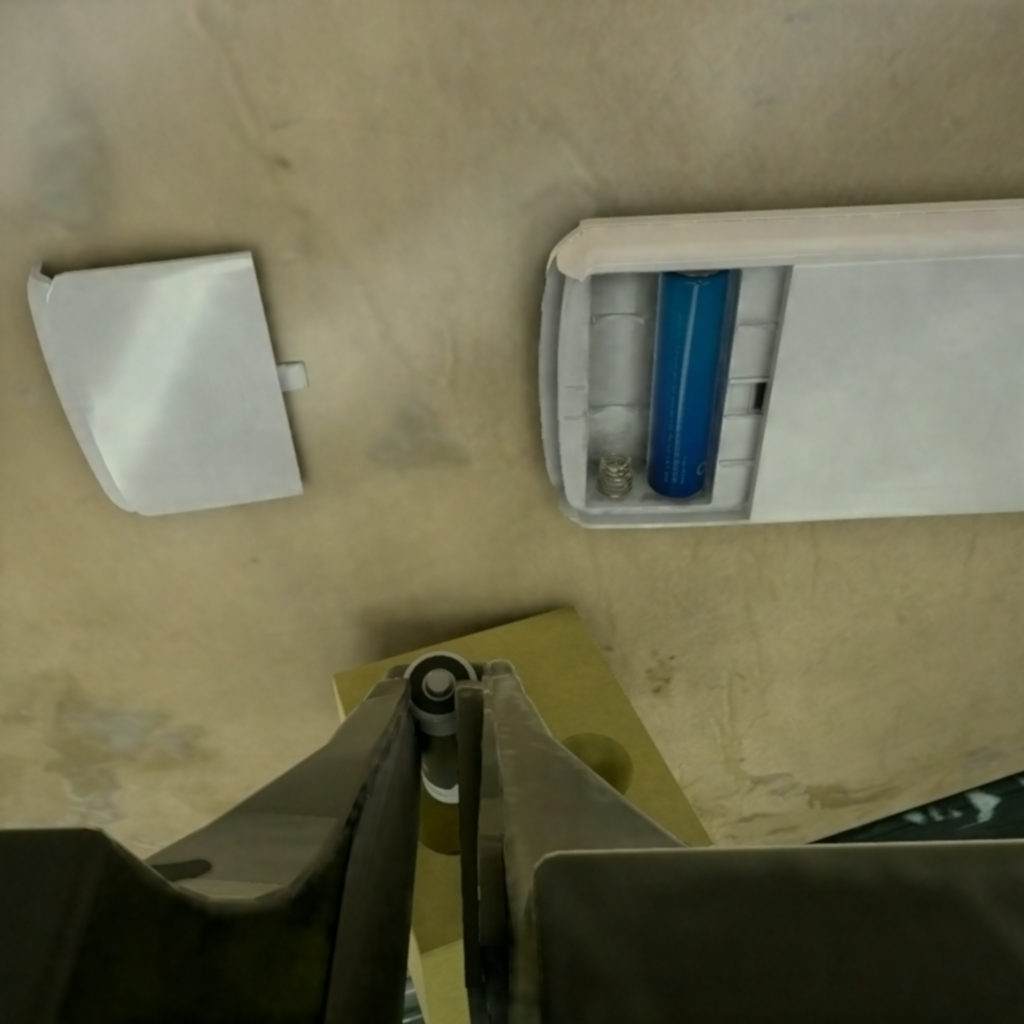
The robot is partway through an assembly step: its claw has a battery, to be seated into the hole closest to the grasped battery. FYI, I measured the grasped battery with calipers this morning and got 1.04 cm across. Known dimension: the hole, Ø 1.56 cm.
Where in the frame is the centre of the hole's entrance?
[455, 814]
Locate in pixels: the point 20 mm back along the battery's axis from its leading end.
[447, 736]
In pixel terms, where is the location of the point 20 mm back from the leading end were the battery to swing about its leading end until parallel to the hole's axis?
[448, 702]
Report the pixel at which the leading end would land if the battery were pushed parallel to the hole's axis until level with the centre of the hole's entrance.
[454, 790]
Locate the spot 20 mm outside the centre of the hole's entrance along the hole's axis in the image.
[450, 746]
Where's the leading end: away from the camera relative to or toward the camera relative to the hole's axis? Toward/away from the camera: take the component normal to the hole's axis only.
away
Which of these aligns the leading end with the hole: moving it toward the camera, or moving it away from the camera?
toward
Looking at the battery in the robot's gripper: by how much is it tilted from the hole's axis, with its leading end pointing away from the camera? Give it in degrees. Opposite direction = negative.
17
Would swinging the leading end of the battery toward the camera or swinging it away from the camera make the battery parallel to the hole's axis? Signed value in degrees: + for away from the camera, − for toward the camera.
-17
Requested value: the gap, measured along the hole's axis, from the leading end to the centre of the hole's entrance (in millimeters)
5
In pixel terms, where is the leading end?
[453, 774]
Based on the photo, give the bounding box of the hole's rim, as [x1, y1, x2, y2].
[410, 775, 499, 855]
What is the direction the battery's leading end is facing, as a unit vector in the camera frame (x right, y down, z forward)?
[-0.01, 0.52, 0.85]
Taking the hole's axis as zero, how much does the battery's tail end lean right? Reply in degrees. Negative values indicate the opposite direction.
-1
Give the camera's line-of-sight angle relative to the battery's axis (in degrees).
17
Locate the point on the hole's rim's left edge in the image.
[410, 818]
